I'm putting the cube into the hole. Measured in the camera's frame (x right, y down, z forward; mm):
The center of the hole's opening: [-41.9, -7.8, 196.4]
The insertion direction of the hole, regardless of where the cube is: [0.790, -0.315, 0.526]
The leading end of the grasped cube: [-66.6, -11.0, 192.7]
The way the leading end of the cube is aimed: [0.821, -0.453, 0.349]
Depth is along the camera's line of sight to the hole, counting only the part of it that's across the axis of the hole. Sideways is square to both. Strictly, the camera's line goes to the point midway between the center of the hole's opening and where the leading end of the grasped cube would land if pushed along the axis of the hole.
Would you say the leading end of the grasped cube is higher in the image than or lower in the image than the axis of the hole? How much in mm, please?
10.7 mm higher

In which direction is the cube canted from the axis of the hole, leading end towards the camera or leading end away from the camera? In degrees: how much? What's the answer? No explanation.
10 degrees towards

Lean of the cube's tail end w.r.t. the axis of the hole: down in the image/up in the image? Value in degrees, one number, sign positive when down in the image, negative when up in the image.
8

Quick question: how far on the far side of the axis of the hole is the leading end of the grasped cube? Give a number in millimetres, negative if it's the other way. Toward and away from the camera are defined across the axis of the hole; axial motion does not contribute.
10.0
